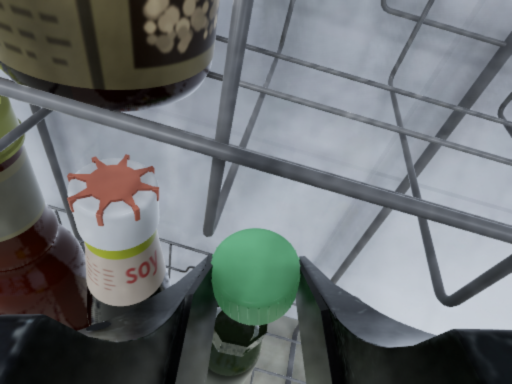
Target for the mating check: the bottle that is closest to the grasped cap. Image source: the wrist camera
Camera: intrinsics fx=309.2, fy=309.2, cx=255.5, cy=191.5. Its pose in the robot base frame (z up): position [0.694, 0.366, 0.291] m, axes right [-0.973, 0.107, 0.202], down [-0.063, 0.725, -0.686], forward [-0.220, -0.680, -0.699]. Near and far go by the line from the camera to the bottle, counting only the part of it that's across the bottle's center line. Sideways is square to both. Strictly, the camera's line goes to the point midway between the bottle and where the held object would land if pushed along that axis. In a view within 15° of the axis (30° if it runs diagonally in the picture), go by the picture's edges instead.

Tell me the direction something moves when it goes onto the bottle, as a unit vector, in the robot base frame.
[0.00, 0.00, -1.00]

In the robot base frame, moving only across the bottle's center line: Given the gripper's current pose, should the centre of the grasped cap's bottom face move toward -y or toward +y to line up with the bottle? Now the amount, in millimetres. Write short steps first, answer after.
Move to the right ≈ -1.0 mm, along [-0.89, 0.45, 0.00]
Move away from the viewer ≈ -2.4 mm, along [-0.45, -0.89, 0.00]
y: -1.0 × 0.45 + -2.4 × -0.89 = 1.7 mm
Final answer: +y, 1.7 mm

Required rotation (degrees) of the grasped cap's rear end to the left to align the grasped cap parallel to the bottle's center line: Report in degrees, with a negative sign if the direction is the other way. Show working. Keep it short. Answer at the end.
Lower end at (255, 283)
10 mm back along its center line: (255, 272)
If it were straight, that would be at (260, 272)
The difference has a component of 4.4 px to the left
At about 2.41 px/mm, that's 4.4 / 2.41 = 1.8 mm
Its rear end leans asin(1.8 / 10) = 10° that way, so its lower end points to the right
Final answer: -10

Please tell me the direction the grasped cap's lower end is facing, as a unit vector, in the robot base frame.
[-0.20, 0.02, -0.98]

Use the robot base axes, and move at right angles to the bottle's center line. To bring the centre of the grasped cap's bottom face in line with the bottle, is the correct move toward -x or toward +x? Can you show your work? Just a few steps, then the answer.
Move to the right ≈ -1.0 mm, along [-0.89, 0.45, 0.00]
Move away from the viewer ≈ -2.4 mm, along [-0.45, -0.89, 0.00]
x: -1.0 × -0.89 + -2.4 × -0.45 = 2.0 mm
Final answer: +x

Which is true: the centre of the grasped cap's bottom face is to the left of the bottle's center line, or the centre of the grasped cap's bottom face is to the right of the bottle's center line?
Right

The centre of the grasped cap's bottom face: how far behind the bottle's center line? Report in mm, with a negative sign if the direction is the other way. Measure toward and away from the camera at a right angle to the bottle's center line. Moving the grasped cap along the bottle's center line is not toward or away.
+2.4

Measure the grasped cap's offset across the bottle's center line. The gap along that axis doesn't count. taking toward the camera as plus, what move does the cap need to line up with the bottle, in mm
+2.4 mm

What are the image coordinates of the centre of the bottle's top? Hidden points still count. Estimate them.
(240, 314)

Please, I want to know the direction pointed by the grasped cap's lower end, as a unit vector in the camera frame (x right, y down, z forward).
[-0.01, 0.70, 0.72]

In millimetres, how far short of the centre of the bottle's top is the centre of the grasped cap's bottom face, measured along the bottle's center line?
28.3 mm

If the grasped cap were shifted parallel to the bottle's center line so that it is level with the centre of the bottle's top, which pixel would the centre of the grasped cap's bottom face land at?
(243, 310)

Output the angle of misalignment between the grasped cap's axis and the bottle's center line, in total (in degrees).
11 degrees
